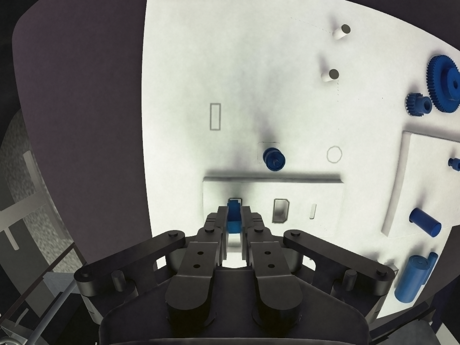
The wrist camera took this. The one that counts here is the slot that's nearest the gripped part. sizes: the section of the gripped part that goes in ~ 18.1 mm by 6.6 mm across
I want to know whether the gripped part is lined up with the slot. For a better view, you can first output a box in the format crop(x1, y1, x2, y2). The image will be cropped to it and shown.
crop(190, 160, 290, 260)
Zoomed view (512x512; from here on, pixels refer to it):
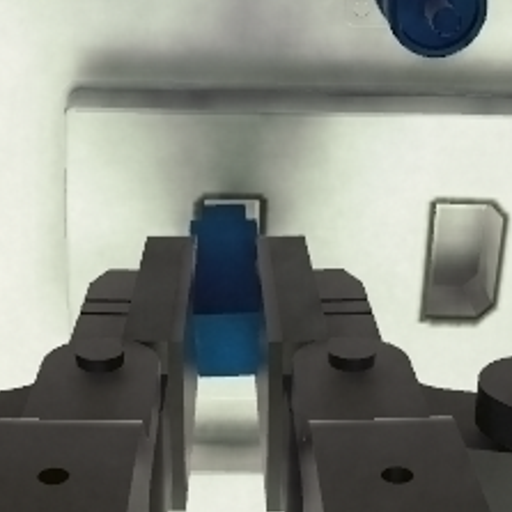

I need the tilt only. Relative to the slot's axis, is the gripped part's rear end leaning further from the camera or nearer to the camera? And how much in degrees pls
0.5° further

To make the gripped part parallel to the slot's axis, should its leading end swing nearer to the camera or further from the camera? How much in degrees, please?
0.5° further

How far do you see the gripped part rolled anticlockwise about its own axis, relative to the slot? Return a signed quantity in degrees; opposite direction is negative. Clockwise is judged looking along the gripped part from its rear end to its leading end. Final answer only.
5.7

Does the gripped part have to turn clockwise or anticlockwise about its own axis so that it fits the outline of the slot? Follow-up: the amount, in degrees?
5.7° clockwise

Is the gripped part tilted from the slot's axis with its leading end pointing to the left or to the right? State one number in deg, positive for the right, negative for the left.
-0.1

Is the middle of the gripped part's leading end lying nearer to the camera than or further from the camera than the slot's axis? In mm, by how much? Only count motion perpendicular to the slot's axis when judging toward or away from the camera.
2.7 mm nearer

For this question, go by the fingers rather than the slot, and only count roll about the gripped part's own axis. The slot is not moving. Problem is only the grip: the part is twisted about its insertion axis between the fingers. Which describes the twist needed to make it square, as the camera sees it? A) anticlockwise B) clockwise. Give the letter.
B

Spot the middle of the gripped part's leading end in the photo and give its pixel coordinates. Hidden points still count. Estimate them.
(228, 257)

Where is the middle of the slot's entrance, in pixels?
(230, 260)

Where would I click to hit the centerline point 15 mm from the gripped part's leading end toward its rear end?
(229, 305)

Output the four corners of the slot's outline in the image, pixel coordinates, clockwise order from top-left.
(203, 199), (259, 200), (255, 317), (201, 317)

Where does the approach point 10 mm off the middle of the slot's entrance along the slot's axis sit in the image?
(231, 289)

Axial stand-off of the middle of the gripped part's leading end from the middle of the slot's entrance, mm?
4.8 mm

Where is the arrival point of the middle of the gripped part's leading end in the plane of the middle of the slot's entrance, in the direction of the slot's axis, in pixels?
(227, 244)

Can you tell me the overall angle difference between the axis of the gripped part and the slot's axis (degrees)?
0.5
